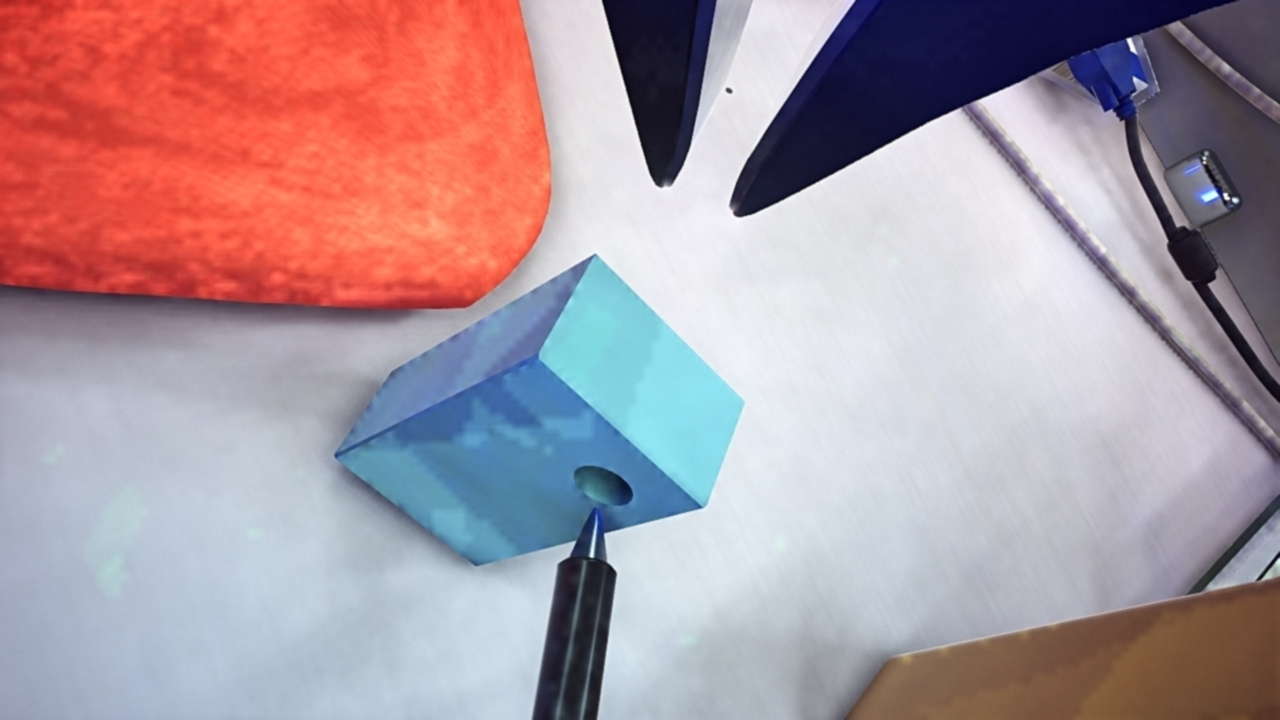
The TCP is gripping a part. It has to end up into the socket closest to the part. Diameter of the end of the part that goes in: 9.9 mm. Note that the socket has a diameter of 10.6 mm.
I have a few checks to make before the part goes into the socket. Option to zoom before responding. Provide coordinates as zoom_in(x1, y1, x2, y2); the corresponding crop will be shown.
zoom_in(410, 400, 710, 700)
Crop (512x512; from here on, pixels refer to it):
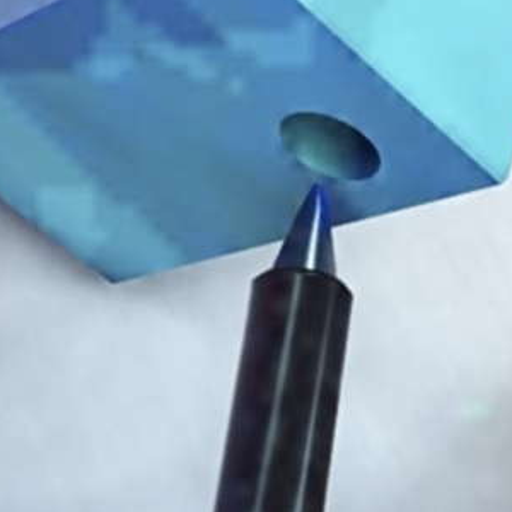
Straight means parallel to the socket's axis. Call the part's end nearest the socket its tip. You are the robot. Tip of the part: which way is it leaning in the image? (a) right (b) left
b
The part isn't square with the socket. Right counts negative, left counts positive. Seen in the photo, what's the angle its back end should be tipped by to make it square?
15°
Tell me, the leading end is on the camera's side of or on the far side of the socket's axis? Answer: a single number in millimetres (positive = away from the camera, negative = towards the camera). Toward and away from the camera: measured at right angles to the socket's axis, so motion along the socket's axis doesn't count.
+4.7
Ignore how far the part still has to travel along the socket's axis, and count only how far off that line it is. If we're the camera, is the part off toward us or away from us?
away from us
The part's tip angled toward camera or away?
toward
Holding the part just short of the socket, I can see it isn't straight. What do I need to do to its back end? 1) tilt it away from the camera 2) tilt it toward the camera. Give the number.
2
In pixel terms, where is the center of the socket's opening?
(329, 146)
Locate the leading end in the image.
(318, 185)
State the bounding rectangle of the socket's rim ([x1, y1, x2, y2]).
[279, 112, 380, 180]
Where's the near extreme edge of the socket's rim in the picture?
(341, 120)
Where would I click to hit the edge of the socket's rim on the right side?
(379, 169)
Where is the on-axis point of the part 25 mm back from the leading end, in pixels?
(279, 441)
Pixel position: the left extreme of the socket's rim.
(279, 123)
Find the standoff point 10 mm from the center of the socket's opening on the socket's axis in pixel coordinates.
(290, 231)
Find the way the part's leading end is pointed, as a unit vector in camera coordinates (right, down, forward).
[0.12, -0.86, 0.49]
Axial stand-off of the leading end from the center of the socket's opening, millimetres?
1.8 mm
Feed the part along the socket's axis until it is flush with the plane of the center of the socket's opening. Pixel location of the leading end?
(324, 170)
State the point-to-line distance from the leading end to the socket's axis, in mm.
4.7 mm
